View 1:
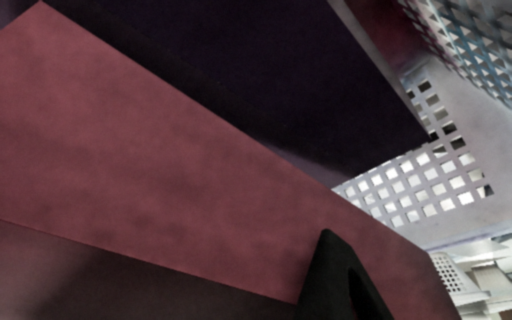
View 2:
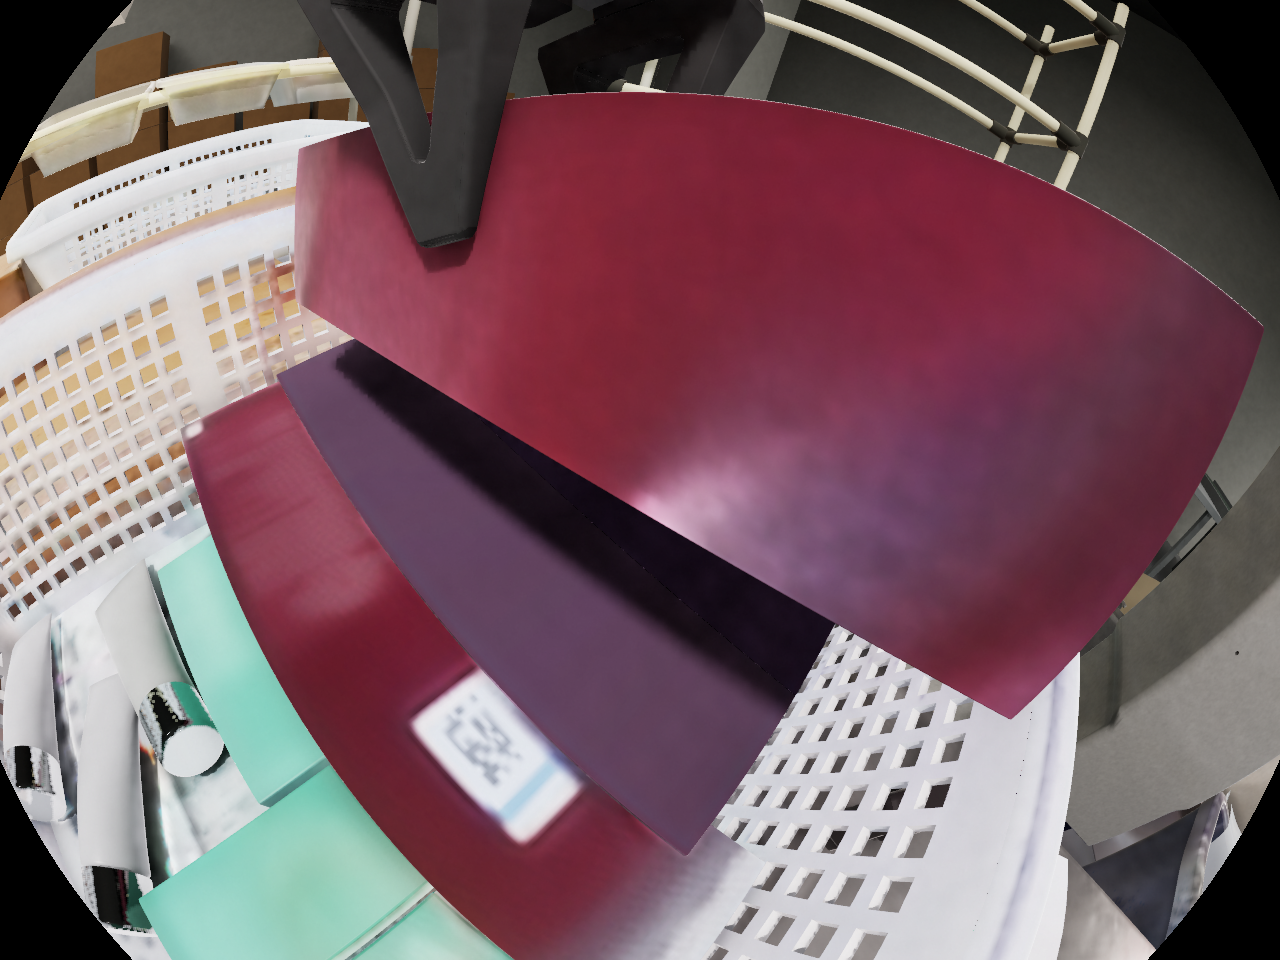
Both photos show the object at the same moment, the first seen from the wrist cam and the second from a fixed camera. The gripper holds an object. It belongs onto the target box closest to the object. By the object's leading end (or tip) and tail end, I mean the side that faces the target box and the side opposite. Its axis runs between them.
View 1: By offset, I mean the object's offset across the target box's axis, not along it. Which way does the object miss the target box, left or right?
right
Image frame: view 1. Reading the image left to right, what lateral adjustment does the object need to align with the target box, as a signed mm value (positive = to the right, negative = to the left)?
-19 mm
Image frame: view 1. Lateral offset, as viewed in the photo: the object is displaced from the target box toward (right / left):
Right
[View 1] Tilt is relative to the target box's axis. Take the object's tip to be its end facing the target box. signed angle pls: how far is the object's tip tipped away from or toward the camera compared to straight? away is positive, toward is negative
+12°
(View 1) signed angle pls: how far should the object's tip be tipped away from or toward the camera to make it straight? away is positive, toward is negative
-12°
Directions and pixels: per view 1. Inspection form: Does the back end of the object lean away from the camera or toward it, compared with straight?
The back end leans 12° toward the camera.
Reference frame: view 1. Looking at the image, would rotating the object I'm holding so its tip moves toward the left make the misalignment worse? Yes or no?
No
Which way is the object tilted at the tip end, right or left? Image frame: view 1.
Right
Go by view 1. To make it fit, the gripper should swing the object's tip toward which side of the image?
Left
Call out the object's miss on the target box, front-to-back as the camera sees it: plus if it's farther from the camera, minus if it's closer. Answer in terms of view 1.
-1 mm
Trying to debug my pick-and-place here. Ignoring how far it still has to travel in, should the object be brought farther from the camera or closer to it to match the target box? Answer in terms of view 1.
Farther
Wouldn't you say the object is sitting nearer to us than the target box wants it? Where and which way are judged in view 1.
Yes
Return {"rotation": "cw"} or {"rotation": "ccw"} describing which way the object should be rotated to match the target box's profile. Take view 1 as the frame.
{"rotation": "cw"}
